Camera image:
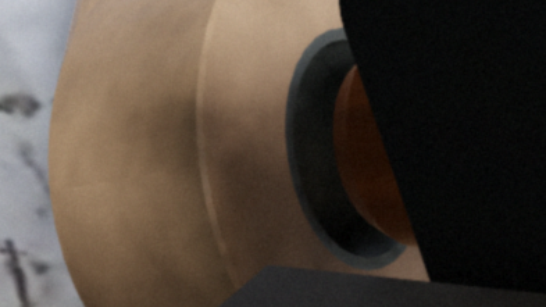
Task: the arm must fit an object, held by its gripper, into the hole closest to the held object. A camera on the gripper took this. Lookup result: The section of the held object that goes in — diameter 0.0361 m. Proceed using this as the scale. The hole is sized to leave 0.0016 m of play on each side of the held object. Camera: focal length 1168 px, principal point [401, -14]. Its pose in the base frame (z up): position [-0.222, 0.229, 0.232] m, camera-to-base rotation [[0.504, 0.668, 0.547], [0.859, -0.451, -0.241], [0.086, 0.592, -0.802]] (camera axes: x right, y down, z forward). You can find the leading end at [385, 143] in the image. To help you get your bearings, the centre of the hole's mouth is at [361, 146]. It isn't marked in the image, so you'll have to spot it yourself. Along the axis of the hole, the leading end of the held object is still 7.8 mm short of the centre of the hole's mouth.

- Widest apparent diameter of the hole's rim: 220 px
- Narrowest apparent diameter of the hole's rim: 123 px
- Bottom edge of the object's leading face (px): [399, 235]
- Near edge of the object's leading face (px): [331, 152]
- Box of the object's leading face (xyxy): [329, 52, 434, 235]
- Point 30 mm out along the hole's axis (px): [506, 121]
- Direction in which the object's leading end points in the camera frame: [-0.83, 0.19, 0.53]
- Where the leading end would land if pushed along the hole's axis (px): [349, 149]
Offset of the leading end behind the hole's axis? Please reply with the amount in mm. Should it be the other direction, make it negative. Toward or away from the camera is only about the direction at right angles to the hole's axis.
-4
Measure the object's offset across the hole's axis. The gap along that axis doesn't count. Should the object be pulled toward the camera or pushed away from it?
pushed
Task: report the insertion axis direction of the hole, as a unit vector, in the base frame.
[0.00, -0.93, -0.36]
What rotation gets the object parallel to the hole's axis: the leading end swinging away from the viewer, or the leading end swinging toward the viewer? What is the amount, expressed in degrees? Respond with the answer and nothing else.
Toward, 1 deg
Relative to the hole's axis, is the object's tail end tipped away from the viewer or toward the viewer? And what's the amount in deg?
Toward, 1 deg
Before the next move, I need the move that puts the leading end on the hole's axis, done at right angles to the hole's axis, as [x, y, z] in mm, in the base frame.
[2.8, 1.0, -2.5]
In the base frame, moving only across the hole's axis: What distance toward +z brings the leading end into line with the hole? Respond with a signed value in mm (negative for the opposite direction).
-3
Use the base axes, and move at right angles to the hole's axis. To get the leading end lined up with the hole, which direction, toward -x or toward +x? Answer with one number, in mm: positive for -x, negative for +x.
-3
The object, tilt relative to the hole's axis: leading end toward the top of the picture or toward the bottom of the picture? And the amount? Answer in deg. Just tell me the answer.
Up, 1 deg
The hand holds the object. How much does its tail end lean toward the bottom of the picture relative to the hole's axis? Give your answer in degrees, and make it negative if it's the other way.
+1
